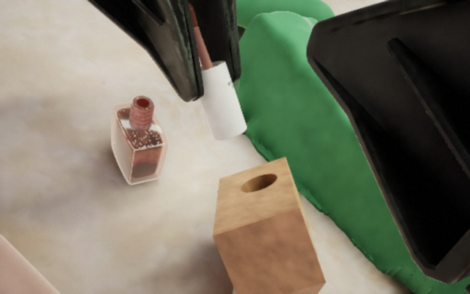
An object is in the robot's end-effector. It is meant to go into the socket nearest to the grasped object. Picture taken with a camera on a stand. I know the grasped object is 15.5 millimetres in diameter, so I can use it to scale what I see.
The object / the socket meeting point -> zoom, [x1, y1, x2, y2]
[100, 0, 330, 230]
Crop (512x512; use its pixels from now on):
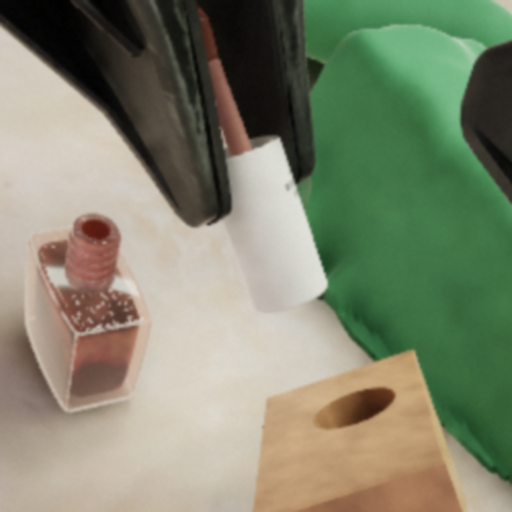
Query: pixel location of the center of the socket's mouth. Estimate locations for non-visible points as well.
(353, 407)
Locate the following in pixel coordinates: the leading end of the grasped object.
(291, 298)
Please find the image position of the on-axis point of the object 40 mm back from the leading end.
(224, 103)
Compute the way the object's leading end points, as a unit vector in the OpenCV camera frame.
[0.31, 0.90, 0.31]
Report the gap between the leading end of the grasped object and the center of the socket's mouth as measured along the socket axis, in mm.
24.8 mm
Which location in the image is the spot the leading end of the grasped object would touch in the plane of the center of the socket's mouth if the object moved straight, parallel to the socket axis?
(333, 409)
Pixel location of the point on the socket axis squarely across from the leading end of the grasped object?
(312, 295)
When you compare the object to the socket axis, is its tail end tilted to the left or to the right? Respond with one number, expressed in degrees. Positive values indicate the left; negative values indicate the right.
-2
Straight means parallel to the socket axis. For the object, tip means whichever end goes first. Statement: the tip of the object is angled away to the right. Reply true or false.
false
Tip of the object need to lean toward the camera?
Yes
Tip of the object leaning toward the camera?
No
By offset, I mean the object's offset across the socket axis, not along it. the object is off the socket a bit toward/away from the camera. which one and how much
away, 3.3 mm
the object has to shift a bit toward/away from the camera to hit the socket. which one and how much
toward, 3.3 mm
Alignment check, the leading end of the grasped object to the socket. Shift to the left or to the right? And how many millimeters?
right, 4.0 mm
